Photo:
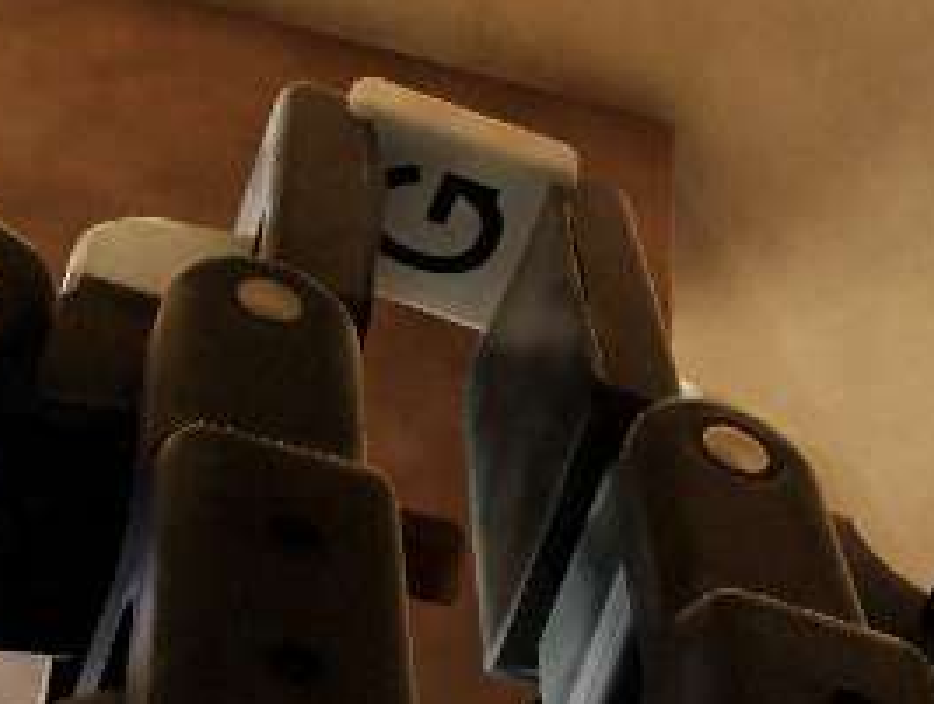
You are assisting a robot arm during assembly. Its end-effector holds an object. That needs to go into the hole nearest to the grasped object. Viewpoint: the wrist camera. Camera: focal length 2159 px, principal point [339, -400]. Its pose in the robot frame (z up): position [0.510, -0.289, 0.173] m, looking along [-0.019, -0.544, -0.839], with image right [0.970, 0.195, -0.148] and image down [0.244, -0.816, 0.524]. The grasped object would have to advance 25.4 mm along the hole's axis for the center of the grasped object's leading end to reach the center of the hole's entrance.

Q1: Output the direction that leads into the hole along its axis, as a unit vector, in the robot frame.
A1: [0.00, -1.00, 0.00]
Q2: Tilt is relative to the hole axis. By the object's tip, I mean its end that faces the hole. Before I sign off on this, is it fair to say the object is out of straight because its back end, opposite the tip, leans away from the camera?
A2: Yes
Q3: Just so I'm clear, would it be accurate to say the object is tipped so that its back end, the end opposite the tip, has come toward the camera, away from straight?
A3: No
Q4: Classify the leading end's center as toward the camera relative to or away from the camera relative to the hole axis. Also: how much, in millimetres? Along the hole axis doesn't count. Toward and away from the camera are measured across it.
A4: away, 5.6 mm
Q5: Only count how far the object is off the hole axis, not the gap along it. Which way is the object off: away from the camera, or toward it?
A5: away
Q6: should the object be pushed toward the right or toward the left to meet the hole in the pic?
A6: toward the right
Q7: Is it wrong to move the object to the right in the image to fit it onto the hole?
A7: No
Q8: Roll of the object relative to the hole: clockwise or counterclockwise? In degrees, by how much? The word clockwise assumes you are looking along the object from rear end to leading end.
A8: clockwise, 1°
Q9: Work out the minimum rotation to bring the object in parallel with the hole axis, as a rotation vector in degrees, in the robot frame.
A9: [5, 0, 5]
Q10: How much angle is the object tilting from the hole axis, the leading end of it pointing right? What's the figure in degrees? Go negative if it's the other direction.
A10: -5
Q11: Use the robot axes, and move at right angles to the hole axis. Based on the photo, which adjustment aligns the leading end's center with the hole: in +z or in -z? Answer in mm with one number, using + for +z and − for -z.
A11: 5.8
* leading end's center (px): [395, 287]
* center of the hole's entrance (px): [335, 533]
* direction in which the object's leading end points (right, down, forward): [-0.30, 0.84, 0.46]
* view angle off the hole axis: 35°
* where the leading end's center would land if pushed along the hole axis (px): [335, 472]
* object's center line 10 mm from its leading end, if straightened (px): [422, 206]
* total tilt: 8°
